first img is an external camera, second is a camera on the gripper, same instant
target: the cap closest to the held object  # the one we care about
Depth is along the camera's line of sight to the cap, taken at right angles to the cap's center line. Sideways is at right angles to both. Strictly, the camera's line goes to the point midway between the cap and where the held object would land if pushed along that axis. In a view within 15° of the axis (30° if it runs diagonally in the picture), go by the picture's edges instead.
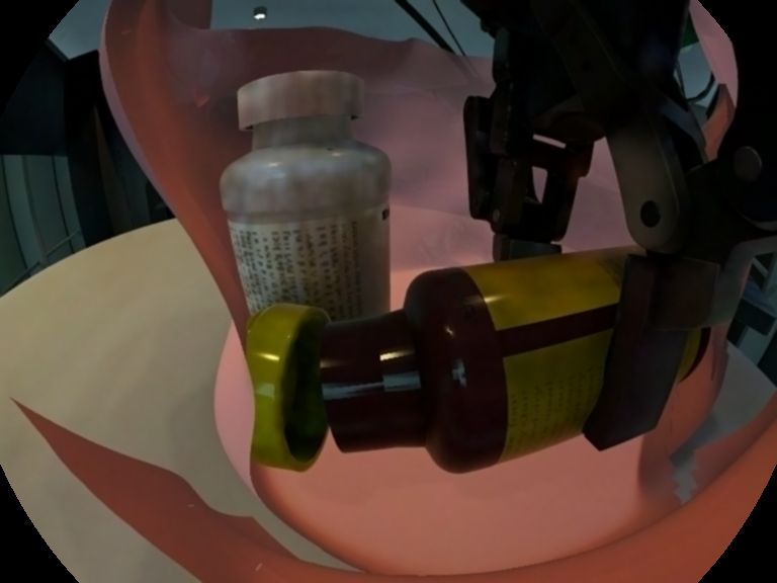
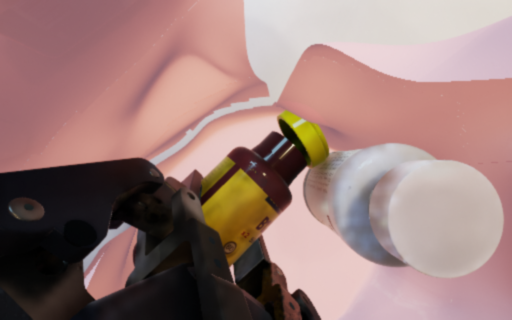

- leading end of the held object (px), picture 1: (337, 388)
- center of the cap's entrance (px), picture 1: (314, 390)
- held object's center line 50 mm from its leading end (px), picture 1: (535, 352)
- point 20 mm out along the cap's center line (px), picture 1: (399, 399)
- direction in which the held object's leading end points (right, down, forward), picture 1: [-0.99, 0.14, -0.03]
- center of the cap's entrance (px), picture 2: (294, 142)
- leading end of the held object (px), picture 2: (288, 149)
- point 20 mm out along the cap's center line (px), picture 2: (267, 159)
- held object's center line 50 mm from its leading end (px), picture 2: (231, 206)
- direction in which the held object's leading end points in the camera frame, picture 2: [0.71, -0.70, 0.13]
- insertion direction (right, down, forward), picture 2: [0.84, -0.54, 0.02]
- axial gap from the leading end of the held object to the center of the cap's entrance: 5.3 mm
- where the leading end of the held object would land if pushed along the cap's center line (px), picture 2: (295, 144)
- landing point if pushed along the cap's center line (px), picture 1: (316, 385)
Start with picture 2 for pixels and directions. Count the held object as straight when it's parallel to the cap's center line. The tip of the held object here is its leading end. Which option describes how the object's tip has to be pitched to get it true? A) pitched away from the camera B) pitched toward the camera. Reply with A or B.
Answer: B
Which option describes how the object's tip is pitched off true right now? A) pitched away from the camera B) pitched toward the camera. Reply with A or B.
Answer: A
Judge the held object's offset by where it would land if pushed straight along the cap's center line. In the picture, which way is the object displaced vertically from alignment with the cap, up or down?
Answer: Down
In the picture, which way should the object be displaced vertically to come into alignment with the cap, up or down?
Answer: Up
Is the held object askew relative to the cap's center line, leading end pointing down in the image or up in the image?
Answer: up
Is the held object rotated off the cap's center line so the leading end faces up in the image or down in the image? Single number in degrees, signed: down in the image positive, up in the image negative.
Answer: -12
